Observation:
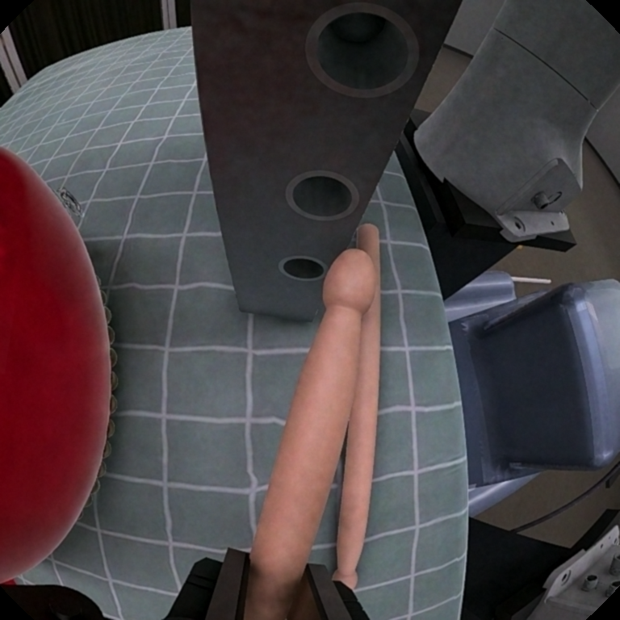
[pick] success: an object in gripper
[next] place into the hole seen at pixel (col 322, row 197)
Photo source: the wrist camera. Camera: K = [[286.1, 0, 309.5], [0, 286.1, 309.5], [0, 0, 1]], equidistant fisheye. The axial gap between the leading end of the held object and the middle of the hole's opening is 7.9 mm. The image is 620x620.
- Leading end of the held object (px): (357, 252)
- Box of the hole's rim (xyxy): [292, 176, 351, 216]
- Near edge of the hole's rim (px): (321, 176)
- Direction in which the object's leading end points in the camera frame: [0.25, -0.93, 0.28]
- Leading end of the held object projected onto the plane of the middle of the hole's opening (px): (357, 230)
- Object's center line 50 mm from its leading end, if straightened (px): (347, 436)
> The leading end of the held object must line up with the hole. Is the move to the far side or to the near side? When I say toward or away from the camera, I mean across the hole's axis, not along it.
Near side
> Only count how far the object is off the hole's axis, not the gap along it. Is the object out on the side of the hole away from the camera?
Yes
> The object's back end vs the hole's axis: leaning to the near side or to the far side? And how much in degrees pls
Far side, 4°
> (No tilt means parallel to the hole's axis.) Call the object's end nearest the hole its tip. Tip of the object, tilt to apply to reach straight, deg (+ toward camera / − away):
-4°
